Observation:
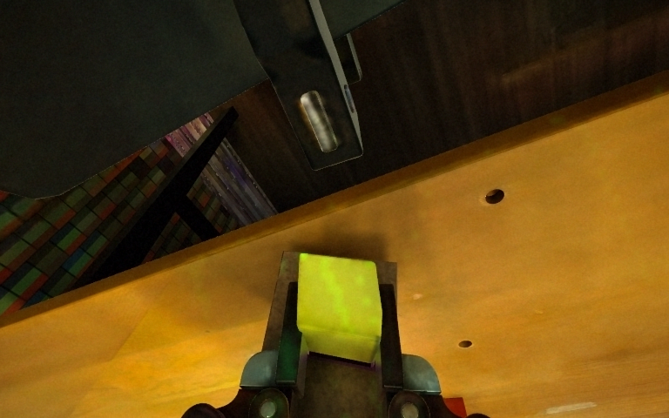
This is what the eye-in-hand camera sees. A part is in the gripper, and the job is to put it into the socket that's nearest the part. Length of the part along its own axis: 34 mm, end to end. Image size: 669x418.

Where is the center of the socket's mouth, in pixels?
(339, 326)

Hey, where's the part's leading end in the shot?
(338, 323)

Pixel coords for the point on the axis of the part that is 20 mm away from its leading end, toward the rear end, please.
(337, 307)

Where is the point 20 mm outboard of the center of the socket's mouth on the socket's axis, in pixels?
(339, 314)

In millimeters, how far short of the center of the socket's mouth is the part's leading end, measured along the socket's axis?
Can't tell exactly from nearly end-on: roughly 0 to 17 mm. A side view would help.

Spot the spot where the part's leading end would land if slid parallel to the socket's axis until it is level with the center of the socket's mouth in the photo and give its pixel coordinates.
(338, 327)

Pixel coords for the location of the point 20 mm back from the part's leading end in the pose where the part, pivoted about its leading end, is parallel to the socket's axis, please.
(338, 310)

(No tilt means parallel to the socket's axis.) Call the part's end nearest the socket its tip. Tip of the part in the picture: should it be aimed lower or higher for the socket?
higher

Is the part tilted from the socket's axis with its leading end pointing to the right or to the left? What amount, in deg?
1° right

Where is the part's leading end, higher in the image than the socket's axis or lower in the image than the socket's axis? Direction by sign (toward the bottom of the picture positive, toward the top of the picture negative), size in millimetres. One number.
0
